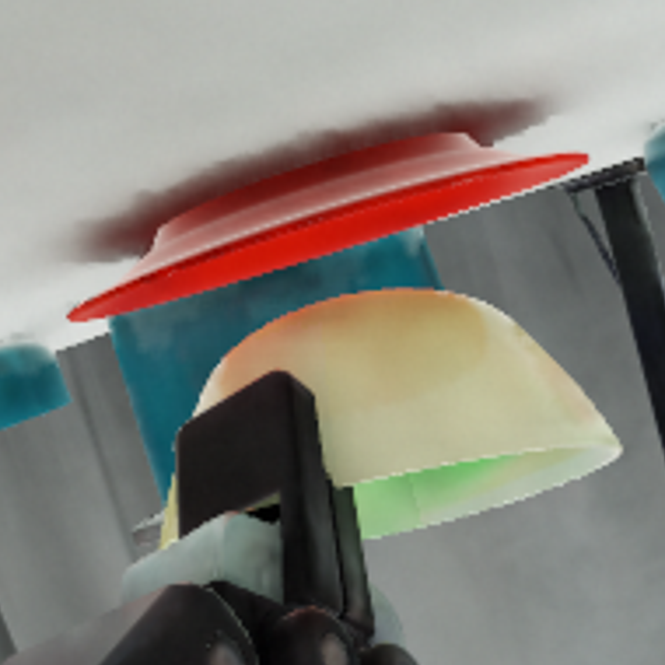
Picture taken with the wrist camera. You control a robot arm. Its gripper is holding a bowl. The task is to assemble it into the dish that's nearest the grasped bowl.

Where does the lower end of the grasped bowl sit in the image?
(350, 322)
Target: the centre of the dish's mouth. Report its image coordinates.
(322, 241)
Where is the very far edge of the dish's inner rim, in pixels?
(326, 250)
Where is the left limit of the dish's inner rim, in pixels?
(104, 314)
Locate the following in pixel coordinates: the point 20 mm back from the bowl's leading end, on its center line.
(373, 425)
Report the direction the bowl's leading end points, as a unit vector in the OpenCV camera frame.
[-0.21, -0.94, 0.26]
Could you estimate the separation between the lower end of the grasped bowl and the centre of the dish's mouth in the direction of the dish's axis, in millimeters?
15.8
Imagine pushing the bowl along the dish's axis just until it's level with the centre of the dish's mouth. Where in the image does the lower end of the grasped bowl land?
(324, 240)
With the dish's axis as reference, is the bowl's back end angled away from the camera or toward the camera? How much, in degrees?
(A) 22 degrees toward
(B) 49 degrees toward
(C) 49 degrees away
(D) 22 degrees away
A
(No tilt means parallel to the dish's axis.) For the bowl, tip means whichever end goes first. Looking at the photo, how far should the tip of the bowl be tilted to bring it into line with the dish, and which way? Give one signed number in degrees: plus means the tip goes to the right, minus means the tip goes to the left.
-5°
